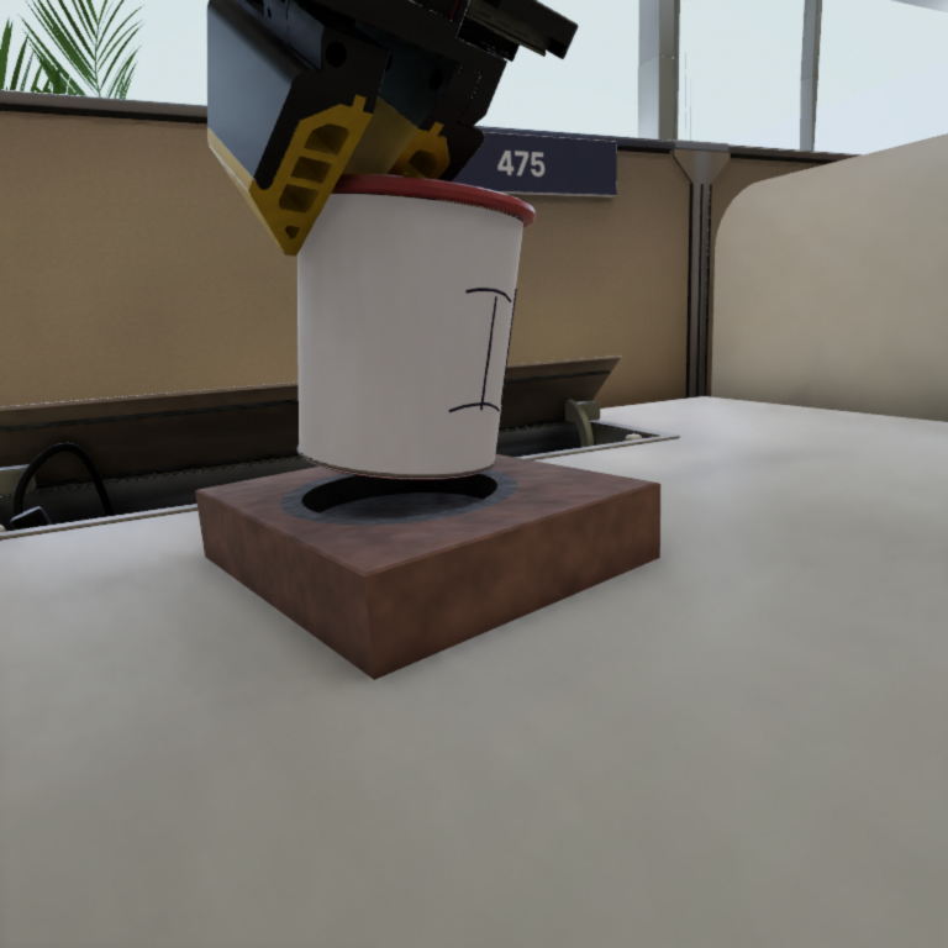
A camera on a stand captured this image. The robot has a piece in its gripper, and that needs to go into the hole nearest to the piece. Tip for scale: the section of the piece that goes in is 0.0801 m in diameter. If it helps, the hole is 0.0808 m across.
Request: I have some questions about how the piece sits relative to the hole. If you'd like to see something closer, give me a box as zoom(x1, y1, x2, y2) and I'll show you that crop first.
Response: zoom(160, 120, 690, 650)
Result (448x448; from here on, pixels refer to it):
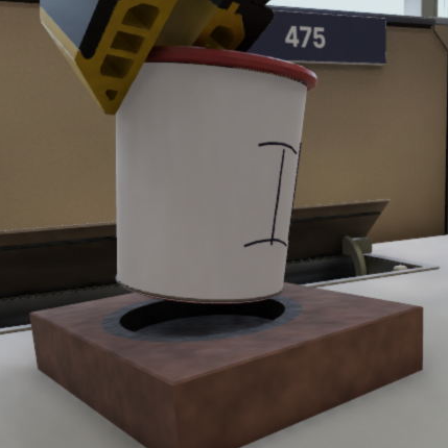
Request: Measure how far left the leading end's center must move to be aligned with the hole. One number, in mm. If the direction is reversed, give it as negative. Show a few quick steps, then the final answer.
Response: Leading end at (201, 284), hole at (203, 312)
Gap along the axis ≈ 14.8 mm
Pushed straight in, it lands at (203, 314)
Its miss has a component of 0.1 px right
Scale that way ≈ 2.05 px/mm
Offset = 0.1 / 2.05 = 0.0 mm
So: 0.0
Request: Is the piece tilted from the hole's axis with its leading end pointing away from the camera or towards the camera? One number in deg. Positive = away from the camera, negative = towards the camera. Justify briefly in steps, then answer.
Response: If it were straight, the piece would be seen about 79° from end-on
It's seen about 77° from end-on
Its tail end leans 79 - 77 = 2° towards the camera, so its leading end points away from the camera
So: 2
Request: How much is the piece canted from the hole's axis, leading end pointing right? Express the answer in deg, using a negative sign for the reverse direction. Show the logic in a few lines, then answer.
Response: Leading end at (201, 284)
50 mm back along its center line: (207, 179)
If it were straight, that would be at (192, 178)
The difference has a component of 14.4 px right
At about 2.18 px/mm, that's 14.4 / 2.18 = 6.6 mm
Its tail end leans asin(6.6 / 50) = 8° that way, so its leading end points left
So: -8
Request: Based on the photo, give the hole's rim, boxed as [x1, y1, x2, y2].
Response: [120, 294, 284, 336]
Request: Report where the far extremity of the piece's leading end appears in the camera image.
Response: (200, 268)
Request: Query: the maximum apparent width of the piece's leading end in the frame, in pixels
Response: 168
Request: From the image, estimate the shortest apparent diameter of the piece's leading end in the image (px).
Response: 37
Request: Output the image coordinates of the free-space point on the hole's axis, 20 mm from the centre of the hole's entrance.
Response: (200, 272)
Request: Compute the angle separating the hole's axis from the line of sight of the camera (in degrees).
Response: 76
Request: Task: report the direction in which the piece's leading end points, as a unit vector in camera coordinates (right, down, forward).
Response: [-0.08, 0.97, 0.24]
